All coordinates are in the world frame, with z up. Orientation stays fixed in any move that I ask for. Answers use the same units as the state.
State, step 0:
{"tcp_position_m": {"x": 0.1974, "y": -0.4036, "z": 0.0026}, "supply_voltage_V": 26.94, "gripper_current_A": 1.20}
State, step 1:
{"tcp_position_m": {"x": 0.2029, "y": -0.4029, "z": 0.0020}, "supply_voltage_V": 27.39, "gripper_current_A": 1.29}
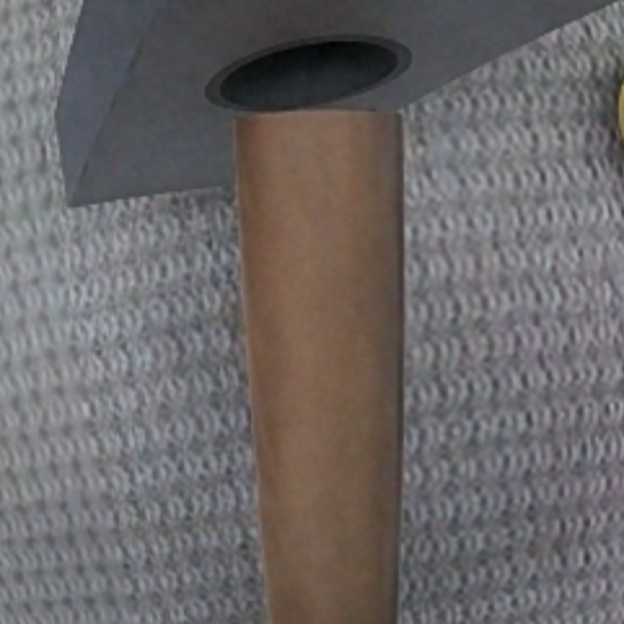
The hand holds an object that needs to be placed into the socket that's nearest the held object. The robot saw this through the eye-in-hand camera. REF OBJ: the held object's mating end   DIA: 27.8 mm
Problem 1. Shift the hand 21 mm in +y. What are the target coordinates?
{"x": 0.2029, "y": -0.3819, "z": 0.0020}
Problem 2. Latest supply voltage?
27.39 V
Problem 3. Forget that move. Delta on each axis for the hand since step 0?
{"x": 0.0055, "y": 0.0007, "z": -0.0006}
